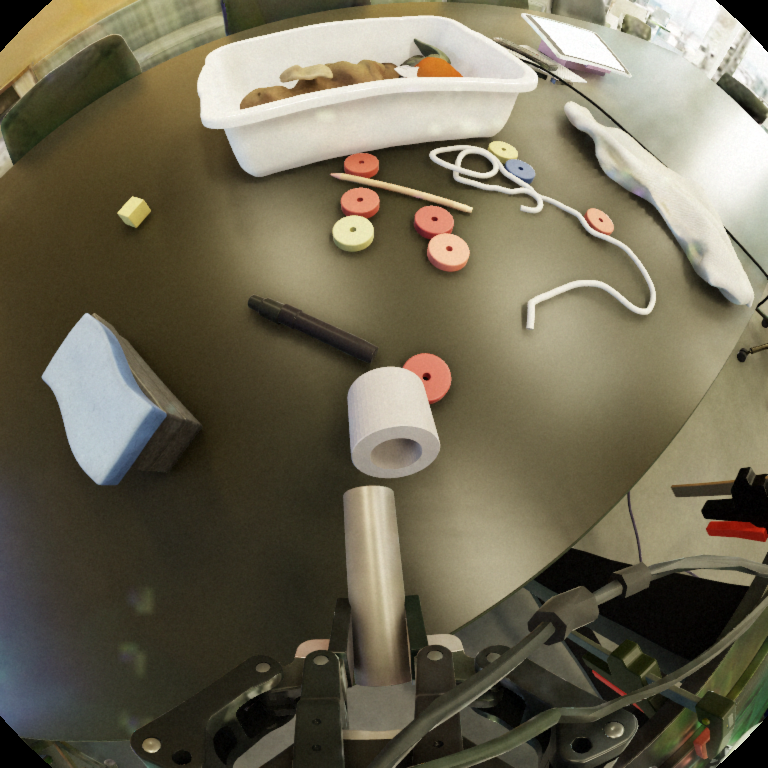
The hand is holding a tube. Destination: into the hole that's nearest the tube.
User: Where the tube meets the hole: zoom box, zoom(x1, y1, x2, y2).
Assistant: zoom(180, 380, 490, 690)
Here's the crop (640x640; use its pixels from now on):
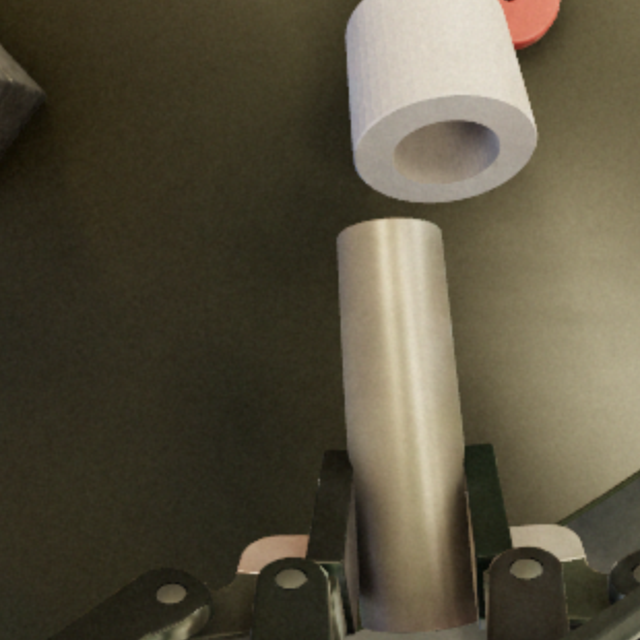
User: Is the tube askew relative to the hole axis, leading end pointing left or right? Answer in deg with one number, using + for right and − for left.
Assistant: 2
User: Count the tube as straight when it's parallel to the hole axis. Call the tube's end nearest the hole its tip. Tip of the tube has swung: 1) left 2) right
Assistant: 2
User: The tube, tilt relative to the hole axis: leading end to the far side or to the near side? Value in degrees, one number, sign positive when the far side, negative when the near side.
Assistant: -9
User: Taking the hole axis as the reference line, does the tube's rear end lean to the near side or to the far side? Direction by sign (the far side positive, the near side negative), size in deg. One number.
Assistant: 9
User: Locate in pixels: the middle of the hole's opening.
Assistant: (446, 154)
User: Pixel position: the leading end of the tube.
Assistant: (389, 236)
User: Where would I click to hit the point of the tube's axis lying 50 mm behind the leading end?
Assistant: (406, 449)
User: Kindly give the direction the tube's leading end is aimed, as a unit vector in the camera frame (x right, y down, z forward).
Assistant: [-0.09, -0.78, 0.62]
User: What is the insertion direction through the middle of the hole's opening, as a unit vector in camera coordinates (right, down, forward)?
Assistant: [-0.11, -0.68, 0.73]
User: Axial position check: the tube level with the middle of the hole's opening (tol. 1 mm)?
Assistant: No
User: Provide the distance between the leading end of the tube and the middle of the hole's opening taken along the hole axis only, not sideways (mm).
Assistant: 20.8 mm
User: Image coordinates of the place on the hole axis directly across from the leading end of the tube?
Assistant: (458, 225)
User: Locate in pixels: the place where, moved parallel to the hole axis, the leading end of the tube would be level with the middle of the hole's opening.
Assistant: (381, 165)
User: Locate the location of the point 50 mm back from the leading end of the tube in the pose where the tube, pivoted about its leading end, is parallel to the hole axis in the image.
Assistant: (412, 443)
